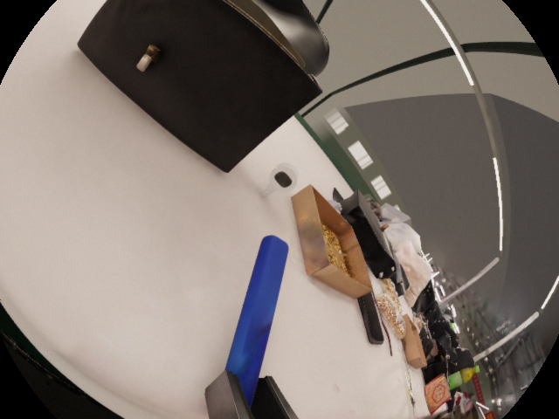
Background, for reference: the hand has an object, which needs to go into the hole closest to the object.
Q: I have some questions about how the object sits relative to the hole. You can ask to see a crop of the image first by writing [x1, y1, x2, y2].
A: [170, 100, 430, 360]
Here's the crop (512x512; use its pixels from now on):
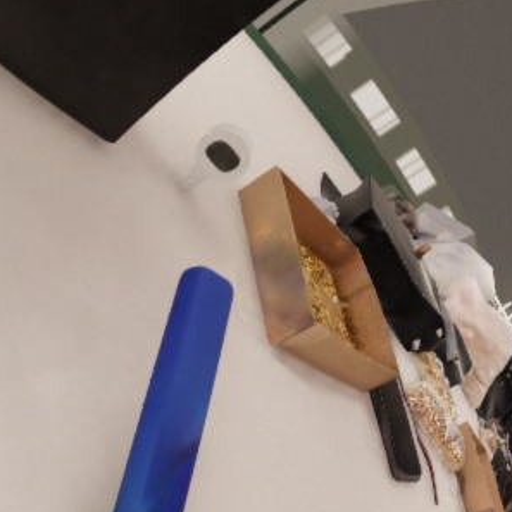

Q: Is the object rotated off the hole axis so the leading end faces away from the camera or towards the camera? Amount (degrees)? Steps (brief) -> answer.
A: If it were straight, the object would be seen about 36° from end-on
It's seen about 62° from end-on
Its rear end leans 62 - 36 = 26° away from the camera, so its leading end points towards the camera
Answer: Towards, 26°
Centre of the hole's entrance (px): [222, 156]
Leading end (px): [209, 273]
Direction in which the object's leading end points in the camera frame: [0.21, -0.79, 0.58]

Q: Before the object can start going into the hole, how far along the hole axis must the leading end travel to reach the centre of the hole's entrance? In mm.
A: Unclear at this size: probably 109 to 135 mm. A closer look would settle it.
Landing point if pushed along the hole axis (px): [241, 162]
